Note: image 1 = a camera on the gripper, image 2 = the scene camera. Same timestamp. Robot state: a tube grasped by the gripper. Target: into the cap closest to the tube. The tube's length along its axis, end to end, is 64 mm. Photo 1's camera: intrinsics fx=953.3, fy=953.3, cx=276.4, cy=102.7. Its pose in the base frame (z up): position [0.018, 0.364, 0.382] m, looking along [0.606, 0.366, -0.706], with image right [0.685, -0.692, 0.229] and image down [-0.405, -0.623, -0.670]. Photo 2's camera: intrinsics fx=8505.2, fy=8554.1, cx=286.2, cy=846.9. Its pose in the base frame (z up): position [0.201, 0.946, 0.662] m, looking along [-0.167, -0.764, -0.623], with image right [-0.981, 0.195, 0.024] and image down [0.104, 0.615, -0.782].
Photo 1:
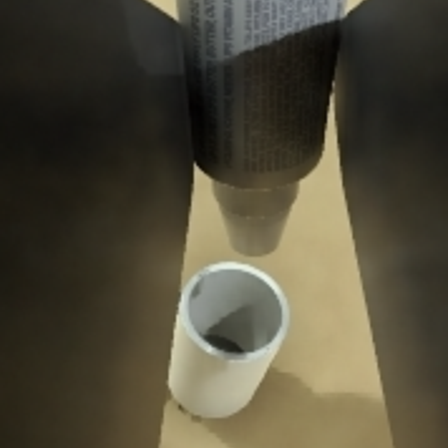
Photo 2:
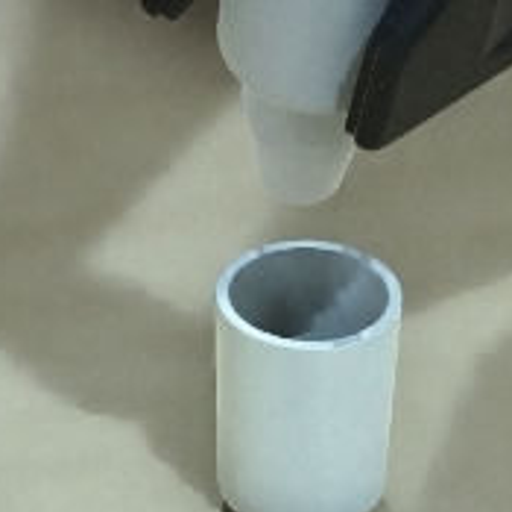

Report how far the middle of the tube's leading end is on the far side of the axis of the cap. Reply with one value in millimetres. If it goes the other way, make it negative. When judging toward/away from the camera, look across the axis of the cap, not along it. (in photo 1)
2
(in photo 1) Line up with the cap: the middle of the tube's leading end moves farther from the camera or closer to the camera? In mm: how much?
Closer, 2 mm
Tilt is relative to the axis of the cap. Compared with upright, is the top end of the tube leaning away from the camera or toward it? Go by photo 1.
away
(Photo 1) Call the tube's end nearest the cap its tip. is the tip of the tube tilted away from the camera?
no
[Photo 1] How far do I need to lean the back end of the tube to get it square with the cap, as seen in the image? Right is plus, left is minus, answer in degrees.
13°
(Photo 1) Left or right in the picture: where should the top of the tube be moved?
Right
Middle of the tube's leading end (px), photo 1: (254, 240)
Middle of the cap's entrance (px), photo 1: (235, 309)
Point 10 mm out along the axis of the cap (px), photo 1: (251, 269)
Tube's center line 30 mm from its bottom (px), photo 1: (261, 44)
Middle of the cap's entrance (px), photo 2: (308, 294)
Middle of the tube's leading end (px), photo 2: (297, 177)
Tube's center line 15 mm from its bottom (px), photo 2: (315, 46)
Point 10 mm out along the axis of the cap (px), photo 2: (311, 190)
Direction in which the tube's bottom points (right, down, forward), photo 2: [-0.09, 0.61, 0.78]
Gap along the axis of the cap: 13 mm
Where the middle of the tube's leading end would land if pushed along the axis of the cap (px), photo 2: (293, 310)
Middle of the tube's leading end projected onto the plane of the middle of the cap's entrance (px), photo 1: (234, 293)
